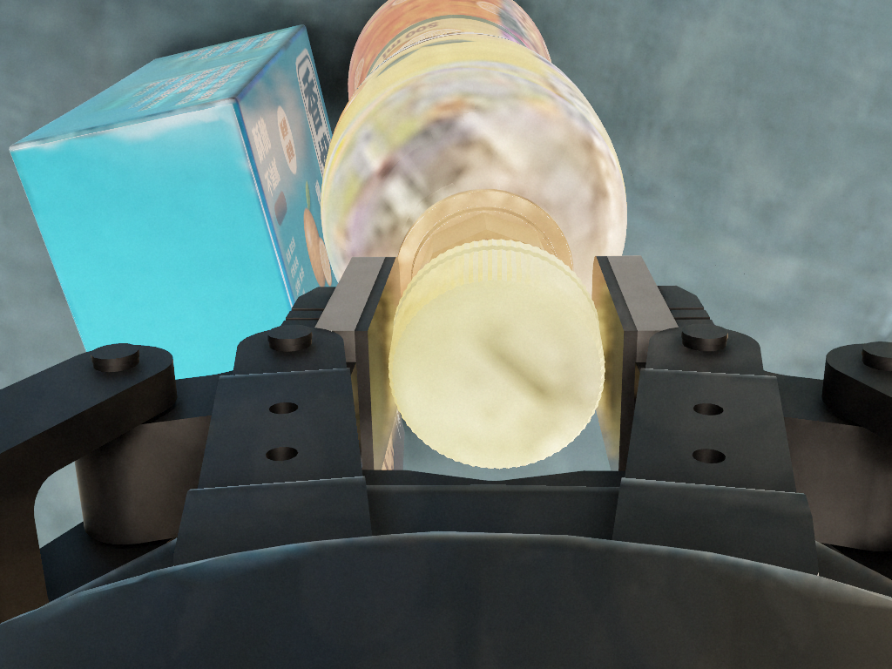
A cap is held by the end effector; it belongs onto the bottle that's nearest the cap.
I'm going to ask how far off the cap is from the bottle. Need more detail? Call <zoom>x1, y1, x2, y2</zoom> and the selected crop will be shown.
<zoom>320, 150, 720, 550</zoom>
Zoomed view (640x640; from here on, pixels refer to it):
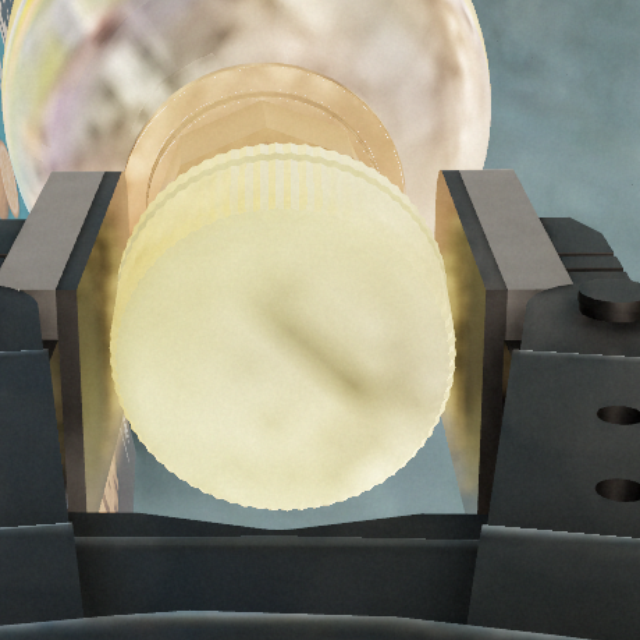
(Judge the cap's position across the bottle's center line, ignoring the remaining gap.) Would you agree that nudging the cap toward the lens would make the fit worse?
Yes
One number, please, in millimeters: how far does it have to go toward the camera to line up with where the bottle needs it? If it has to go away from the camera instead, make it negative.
-3 mm
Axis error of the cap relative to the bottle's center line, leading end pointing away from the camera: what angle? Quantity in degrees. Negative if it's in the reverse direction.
-1
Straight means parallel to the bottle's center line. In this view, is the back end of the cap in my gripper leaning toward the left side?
Yes
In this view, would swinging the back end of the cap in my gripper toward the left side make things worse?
Yes
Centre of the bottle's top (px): (269, 242)
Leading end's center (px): (281, 298)
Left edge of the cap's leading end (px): (119, 314)
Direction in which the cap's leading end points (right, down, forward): [0.05, -0.40, 0.91]
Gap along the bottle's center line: 22 mm
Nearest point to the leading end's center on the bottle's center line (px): (279, 325)
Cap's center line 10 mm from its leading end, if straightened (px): (287, 343)
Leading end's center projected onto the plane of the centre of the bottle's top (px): (271, 217)
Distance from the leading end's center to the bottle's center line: 3 mm
